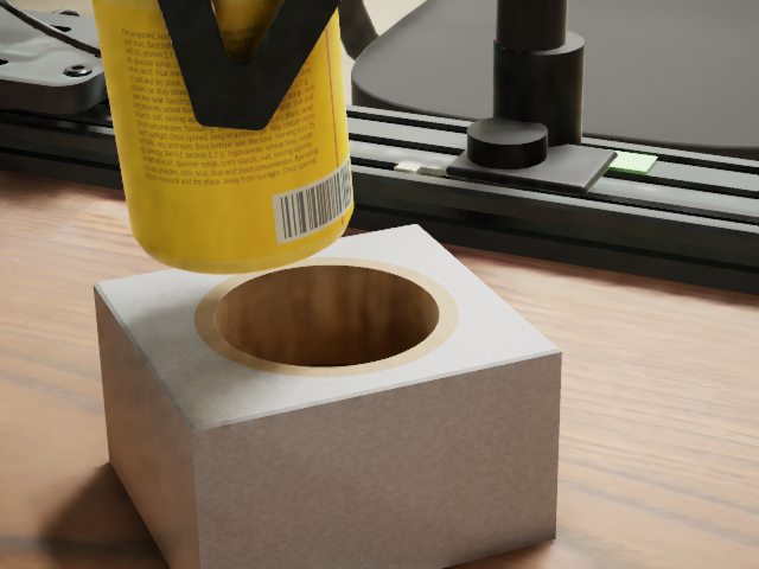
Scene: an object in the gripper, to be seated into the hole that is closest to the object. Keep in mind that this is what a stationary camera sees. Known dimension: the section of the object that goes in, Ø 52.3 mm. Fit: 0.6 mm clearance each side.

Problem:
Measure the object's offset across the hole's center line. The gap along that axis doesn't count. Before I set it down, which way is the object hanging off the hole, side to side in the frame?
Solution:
Left
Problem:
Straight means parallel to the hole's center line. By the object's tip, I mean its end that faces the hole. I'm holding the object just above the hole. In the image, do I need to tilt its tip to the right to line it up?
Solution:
No
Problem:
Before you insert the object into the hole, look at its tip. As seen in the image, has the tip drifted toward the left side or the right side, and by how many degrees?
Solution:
The right side, 4 degrees
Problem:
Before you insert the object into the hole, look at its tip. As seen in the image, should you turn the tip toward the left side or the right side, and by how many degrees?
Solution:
The left side, 4 degrees
